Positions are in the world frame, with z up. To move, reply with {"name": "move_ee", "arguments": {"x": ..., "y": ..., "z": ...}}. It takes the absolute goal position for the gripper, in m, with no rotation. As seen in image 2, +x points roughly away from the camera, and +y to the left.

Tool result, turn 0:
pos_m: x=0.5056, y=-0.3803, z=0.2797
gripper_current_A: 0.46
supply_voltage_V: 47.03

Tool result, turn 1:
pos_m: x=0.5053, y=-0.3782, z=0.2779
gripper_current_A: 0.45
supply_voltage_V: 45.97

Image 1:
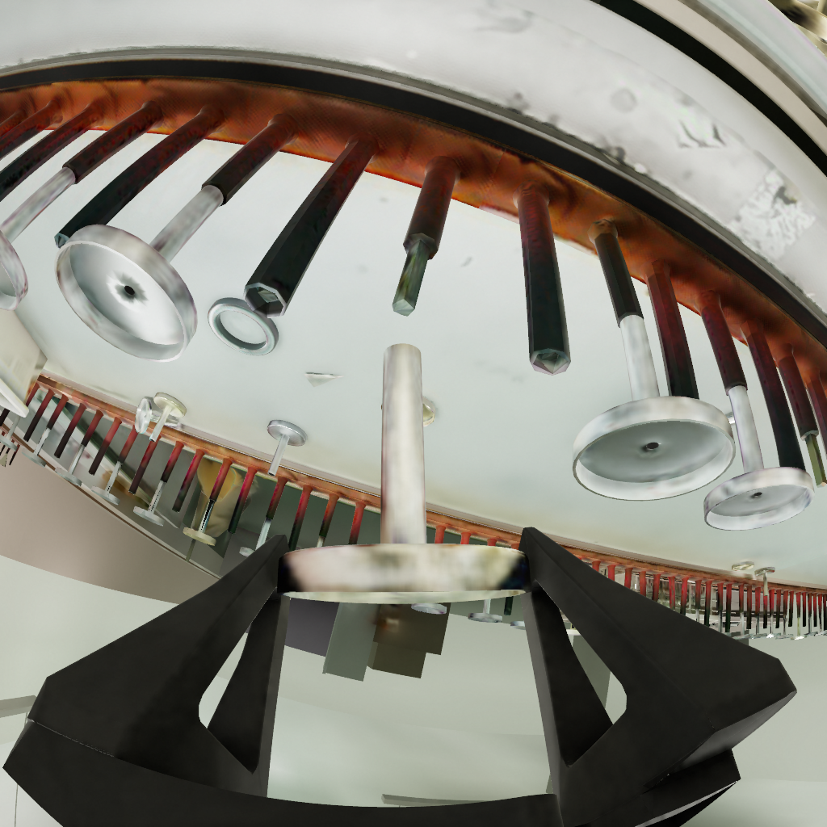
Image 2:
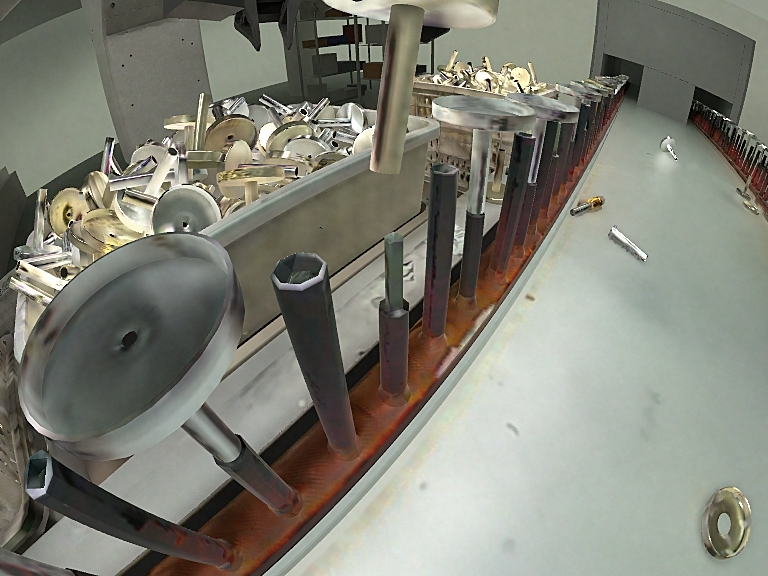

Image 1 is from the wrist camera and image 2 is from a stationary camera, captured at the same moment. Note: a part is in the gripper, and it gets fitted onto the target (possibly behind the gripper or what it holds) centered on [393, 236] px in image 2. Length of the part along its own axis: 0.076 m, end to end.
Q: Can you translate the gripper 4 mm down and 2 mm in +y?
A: {"name": "move_ee", "arguments": {"x": 0.5053, "y": -0.3762, "z": 0.2739}}
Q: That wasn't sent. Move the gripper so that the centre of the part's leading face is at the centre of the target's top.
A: {"name": "move_ee", "arguments": {"x": 0.4968, "y": -0.3801, "z": 0.2506}}
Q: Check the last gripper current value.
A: 0.45 A
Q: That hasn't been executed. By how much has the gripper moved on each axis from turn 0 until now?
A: x=-0.0003, y=0.0021, z=-0.0018
